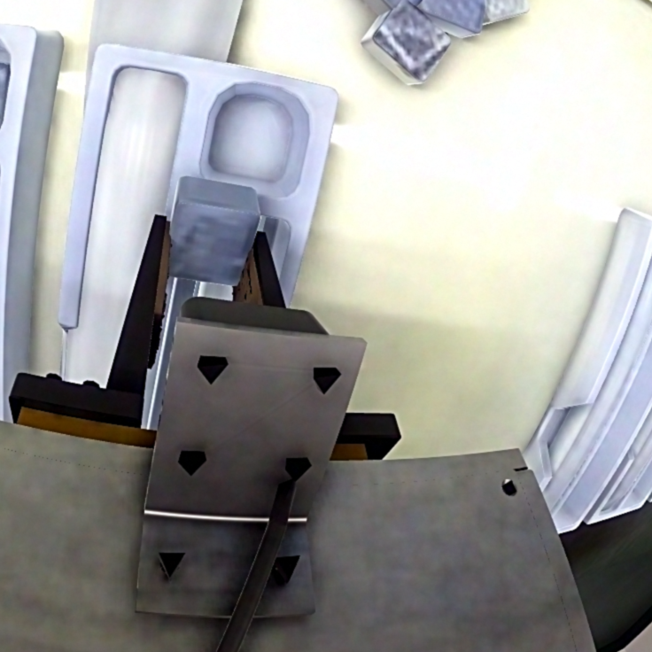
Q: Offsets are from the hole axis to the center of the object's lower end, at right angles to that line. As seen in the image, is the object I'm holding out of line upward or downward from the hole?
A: downward

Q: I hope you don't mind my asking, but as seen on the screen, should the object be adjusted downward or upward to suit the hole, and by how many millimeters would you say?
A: Upward, 25.8 mm

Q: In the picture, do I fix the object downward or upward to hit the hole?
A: Fix it upward in the picture.

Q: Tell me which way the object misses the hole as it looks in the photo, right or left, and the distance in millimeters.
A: Left, 17.0 millimeters

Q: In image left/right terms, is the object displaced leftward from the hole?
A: Yes

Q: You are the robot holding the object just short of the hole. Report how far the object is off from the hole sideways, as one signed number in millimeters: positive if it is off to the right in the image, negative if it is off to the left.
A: -17.0 mm

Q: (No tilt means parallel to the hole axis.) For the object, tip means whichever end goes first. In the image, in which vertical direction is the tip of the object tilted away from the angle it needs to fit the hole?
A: Up
